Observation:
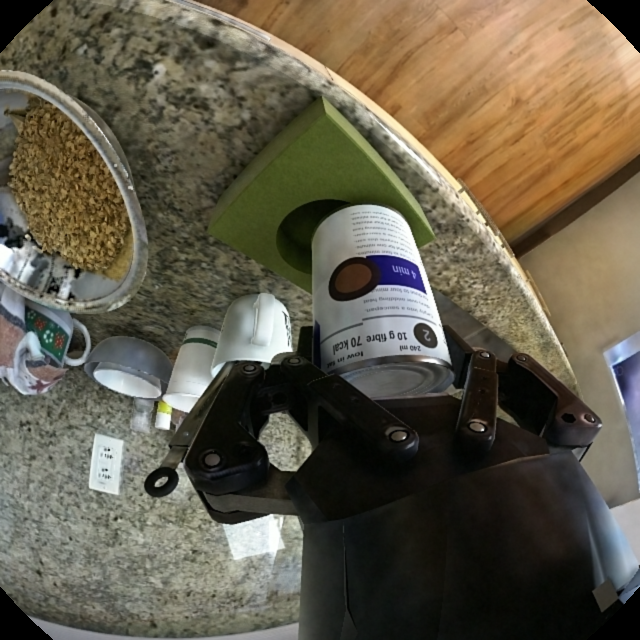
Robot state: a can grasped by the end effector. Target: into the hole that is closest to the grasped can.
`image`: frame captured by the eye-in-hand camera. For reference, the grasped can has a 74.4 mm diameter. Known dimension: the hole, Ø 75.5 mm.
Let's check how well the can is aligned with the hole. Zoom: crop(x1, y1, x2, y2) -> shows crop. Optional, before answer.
crop(230, 140, 540, 450)
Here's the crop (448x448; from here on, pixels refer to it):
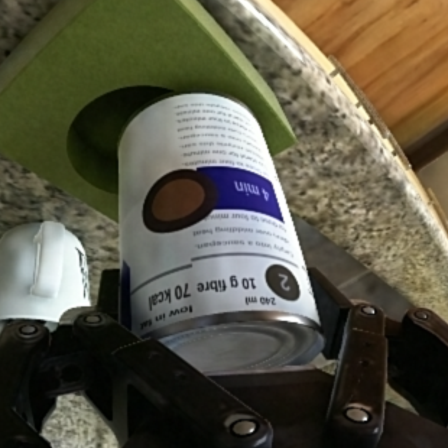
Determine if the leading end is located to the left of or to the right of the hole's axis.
Right
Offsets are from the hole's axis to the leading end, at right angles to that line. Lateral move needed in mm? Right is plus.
-25 mm
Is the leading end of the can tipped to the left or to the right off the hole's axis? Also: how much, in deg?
Right, 1°
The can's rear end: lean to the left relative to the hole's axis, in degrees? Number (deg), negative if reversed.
1
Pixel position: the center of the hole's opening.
x=140, y=147
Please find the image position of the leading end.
x=190, y=149
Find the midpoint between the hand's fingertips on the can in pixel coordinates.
x=208, y=279
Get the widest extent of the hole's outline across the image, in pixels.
148 px
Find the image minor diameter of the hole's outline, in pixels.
110 px
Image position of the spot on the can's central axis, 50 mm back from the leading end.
x=204, y=226
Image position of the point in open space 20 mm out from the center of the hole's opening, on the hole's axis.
x=143, y=174
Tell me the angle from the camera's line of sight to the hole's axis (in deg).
41°
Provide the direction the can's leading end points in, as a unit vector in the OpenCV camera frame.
[-0.02, -0.84, 0.55]
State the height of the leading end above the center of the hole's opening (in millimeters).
4 mm
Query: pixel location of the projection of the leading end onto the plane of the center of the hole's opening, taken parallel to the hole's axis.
x=189, y=144
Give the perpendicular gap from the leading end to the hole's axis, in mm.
25 mm
